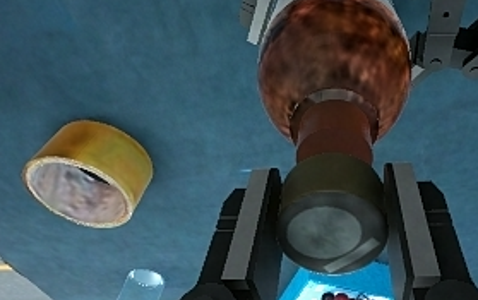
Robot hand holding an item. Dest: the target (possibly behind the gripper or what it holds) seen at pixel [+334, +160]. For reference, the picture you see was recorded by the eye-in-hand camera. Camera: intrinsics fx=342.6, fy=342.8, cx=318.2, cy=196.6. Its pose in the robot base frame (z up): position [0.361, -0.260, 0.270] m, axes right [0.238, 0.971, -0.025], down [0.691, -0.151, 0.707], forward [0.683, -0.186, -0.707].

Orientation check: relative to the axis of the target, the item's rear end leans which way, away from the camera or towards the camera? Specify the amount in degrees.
Towards, 10°
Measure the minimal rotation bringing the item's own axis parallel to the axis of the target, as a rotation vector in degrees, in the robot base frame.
[1, 10, 0]
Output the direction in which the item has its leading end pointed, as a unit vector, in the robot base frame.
[0.17, -0.02, -0.98]
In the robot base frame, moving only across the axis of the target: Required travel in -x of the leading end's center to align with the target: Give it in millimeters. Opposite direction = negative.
+2
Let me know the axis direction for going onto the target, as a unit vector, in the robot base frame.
[0.00, 0.00, -1.00]
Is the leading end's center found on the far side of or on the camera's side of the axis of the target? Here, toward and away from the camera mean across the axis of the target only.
Far side
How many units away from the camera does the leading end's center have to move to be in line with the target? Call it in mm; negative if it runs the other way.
-3
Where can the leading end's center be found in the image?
(332, 198)
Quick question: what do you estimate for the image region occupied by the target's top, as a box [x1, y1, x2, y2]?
[295, 127, 373, 188]
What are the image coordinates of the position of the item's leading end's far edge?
(332, 236)
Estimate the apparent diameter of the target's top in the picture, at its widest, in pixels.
78 px
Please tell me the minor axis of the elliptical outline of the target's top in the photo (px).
61 px
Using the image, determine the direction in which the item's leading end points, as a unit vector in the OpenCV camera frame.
[0.04, -0.57, 0.82]
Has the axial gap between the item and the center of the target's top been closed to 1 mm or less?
No
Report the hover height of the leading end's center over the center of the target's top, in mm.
15 mm
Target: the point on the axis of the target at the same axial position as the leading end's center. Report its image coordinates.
(334, 191)
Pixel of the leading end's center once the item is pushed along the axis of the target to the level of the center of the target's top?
(332, 166)
